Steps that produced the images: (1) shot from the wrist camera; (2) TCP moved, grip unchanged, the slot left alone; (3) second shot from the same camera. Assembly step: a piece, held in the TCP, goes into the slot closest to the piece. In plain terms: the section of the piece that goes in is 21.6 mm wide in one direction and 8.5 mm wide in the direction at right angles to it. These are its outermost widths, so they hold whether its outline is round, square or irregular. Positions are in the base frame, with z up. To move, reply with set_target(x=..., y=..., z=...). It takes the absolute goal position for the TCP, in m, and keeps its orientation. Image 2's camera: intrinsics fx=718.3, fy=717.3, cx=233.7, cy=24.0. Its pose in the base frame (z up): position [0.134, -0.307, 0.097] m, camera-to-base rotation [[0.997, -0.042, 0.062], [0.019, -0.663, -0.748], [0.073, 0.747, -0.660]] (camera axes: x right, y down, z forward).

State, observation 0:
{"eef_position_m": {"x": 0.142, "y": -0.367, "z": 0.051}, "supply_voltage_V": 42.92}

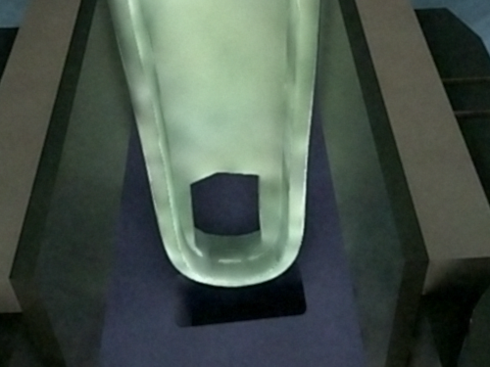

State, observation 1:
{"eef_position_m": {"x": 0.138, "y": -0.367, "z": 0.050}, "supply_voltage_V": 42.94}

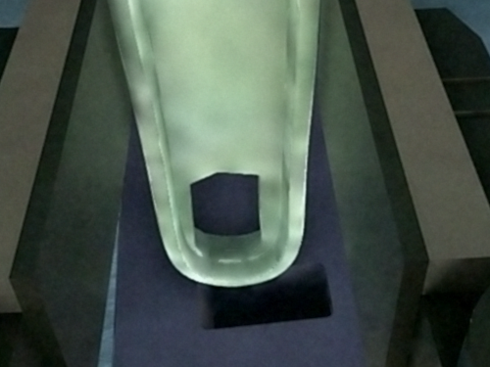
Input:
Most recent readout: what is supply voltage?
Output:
42.94 V
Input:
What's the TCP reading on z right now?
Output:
0.050
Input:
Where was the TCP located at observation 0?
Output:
{"x": 0.142, "y": -0.367, "z": 0.051}
